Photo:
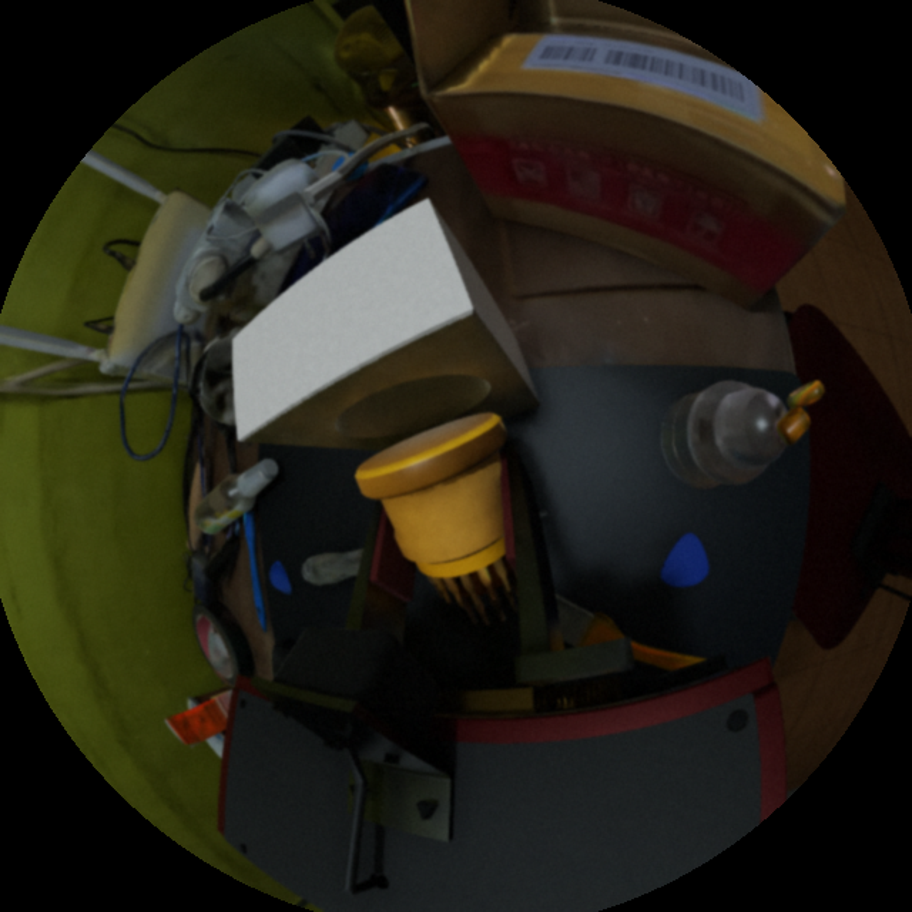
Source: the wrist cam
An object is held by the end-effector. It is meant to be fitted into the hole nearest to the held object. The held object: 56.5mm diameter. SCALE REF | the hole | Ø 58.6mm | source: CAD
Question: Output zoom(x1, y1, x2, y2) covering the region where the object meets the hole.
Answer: zoom(220, 250, 660, 690)
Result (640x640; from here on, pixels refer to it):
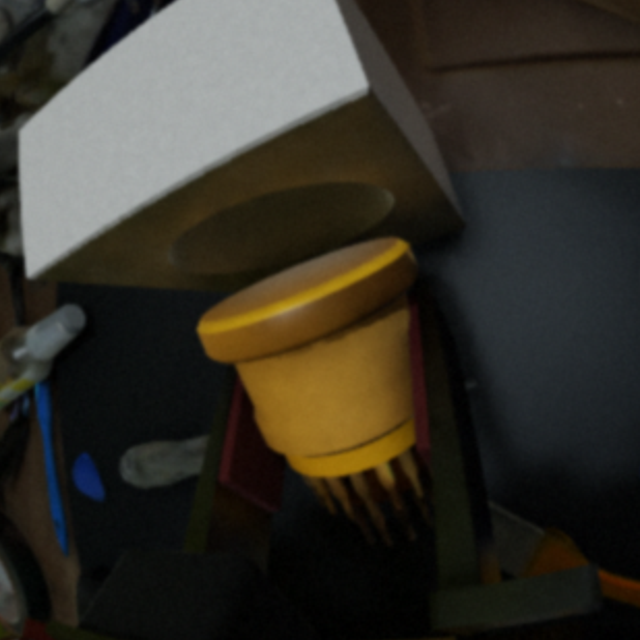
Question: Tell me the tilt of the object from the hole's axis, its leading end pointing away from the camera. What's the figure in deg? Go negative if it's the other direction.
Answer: -18.6
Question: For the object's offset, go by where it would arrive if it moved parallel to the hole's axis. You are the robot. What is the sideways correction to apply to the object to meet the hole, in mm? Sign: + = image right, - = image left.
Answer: -1.2 mm
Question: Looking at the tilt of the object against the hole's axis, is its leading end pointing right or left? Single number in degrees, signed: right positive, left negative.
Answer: -6.9
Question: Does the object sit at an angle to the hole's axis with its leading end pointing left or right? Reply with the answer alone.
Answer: Left
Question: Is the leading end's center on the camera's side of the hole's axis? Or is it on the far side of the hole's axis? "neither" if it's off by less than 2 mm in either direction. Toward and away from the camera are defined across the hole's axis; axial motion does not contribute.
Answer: neither
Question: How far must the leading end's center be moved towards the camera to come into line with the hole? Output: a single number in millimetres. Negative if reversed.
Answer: -0.6
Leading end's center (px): (298, 276)
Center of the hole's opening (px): (282, 234)
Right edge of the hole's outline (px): (392, 206)
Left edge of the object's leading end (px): (197, 318)
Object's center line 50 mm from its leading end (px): (368, 444)
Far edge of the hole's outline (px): (290, 261)
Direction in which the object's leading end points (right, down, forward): [-0.36, -0.91, -0.20]
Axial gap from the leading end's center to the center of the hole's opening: 11.5 mm
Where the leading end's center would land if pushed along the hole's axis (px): (286, 232)
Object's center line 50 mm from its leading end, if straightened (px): (354, 471)
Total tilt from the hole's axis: 19.8 deg
